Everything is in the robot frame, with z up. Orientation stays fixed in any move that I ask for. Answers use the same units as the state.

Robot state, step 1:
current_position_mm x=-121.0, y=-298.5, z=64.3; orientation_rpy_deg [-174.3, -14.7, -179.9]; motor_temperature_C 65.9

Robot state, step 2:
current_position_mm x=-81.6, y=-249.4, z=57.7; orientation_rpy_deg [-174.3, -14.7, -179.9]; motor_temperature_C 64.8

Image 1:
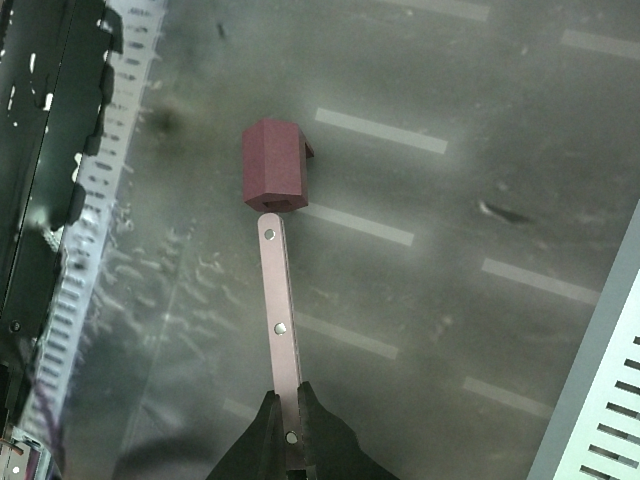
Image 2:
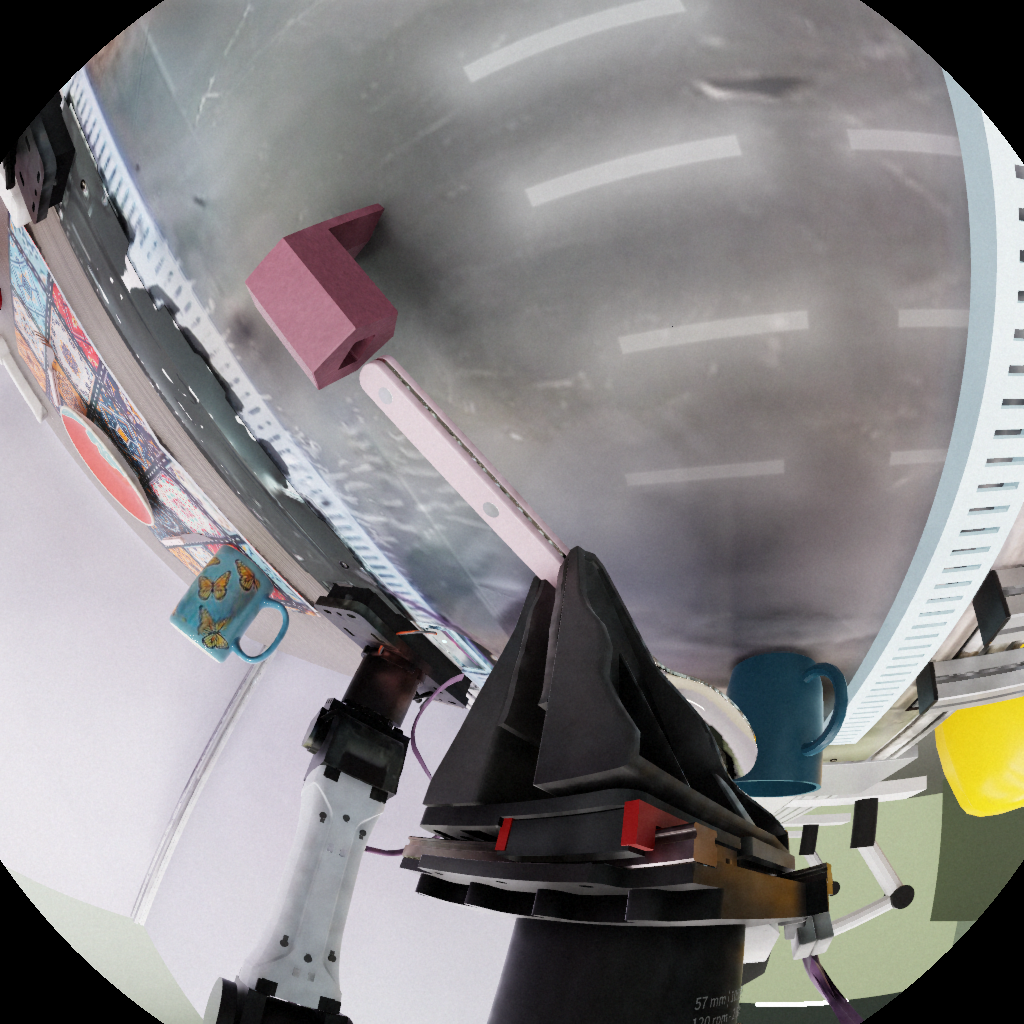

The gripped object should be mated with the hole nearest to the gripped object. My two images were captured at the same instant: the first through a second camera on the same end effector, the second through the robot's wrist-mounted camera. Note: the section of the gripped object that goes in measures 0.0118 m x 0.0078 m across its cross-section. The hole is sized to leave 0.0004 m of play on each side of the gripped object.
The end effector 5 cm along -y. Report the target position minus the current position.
x=0.0, y=-50.0, z=0.0
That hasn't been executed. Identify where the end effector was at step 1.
x=-121.0, y=-298.5, z=64.3
